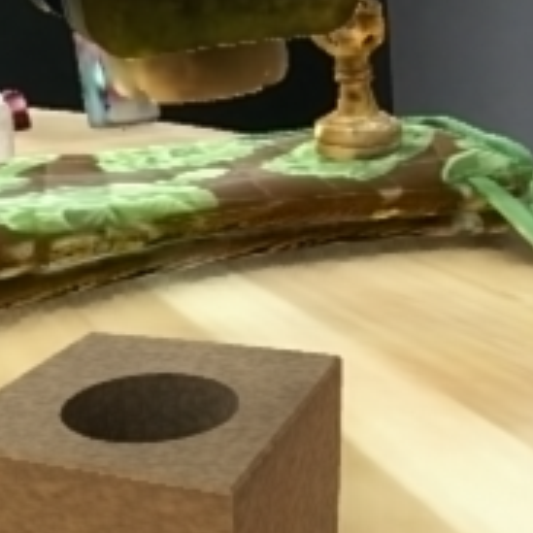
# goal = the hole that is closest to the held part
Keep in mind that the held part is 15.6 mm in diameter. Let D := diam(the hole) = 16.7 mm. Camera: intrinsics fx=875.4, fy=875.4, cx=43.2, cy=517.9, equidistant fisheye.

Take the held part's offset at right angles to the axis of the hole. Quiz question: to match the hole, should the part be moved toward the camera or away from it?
Toward it
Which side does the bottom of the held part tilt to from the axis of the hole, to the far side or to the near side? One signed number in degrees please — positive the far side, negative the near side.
13
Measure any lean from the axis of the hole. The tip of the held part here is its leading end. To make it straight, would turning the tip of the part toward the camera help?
Yes
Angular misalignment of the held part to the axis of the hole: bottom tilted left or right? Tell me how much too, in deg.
3° right
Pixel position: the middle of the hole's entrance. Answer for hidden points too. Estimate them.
(149, 404)
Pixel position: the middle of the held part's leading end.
(201, 86)
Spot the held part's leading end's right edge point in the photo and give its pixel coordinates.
(288, 77)
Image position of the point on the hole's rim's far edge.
(150, 373)
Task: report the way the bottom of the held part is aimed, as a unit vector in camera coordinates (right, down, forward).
[0.20, 0.73, 0.66]
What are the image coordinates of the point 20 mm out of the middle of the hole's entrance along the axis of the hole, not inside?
(129, 191)
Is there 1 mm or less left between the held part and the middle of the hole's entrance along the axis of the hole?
No
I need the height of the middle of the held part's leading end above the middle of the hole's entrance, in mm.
28.5
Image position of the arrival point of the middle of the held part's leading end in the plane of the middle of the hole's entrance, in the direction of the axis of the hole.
(222, 383)
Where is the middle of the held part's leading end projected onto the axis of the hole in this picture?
(118, 94)
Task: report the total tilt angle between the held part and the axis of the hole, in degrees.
13
